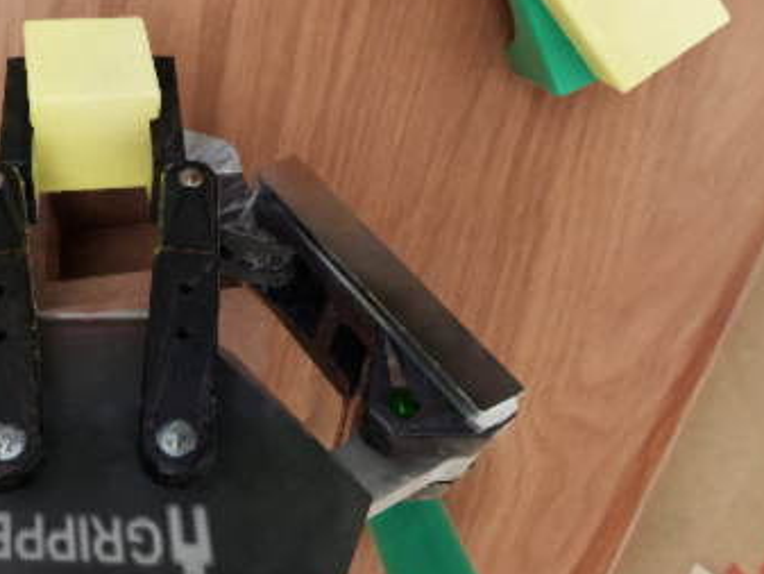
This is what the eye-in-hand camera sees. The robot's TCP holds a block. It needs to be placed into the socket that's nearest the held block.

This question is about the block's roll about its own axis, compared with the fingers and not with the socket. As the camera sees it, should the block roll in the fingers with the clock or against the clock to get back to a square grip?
with the clock
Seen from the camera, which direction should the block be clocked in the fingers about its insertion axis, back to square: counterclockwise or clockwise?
clockwise
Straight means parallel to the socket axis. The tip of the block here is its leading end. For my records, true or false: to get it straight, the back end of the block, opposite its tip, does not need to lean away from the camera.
False
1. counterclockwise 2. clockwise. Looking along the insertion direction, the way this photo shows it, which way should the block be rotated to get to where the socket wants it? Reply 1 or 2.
2
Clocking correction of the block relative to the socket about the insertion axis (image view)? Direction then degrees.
CW 5 deg
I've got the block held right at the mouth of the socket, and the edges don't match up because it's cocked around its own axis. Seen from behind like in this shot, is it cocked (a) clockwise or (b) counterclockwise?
b
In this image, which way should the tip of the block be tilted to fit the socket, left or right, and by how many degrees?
Right, 11 degrees
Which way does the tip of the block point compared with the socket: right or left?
Left
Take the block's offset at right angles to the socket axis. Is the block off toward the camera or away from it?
away
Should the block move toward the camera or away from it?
toward
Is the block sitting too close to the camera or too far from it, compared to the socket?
Too far
